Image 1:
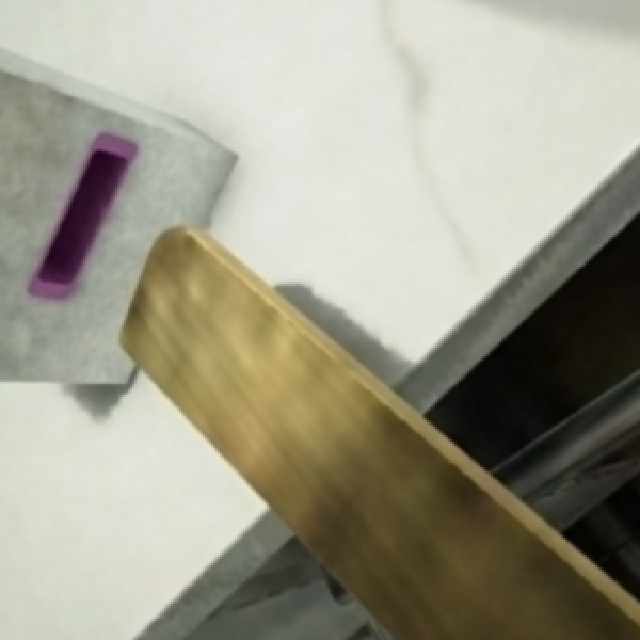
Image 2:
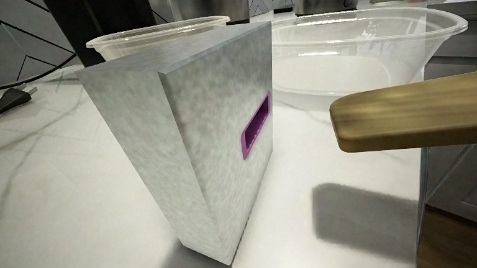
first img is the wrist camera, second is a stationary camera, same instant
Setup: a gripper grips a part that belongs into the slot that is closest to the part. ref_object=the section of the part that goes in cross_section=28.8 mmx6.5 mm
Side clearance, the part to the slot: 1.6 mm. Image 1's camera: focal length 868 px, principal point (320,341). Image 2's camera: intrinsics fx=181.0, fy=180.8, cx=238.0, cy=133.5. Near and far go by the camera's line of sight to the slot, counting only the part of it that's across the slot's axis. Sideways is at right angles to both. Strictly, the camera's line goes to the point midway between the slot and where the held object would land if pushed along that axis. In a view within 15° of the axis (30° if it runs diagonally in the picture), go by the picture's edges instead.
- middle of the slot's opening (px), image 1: (82,219)
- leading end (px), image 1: (151,276)
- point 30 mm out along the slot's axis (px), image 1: (165,288)
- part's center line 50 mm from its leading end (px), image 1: (279,407)
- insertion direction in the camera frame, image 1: [-0.69, -0.53, 0.49]
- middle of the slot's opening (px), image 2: (258,120)
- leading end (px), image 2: (330,121)
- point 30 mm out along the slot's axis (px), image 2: (338,128)
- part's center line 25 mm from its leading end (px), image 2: (423,110)
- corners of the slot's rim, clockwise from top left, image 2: (268,94), (268,112), (247,153), (244,132)
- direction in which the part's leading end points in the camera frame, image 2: [-0.87, 0.10, 0.48]
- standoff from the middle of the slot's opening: 27.1 mm
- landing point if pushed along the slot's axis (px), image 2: (259,115)
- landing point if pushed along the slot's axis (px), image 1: (76,214)

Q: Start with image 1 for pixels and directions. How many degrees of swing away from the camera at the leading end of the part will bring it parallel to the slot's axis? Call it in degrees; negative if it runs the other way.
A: -15

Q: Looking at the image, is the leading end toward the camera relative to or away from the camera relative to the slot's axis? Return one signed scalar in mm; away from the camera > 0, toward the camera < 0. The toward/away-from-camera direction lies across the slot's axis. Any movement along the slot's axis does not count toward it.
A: -2.4

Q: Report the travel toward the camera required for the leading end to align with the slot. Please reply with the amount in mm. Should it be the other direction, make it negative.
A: -2.4

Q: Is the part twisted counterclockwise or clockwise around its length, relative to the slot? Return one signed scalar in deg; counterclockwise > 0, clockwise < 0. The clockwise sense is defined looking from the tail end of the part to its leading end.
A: 2

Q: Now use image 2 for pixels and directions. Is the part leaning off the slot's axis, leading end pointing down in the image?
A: yes

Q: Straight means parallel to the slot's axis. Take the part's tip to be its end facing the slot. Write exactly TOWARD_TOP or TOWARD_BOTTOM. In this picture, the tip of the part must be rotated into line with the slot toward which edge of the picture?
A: TOWARD_TOP
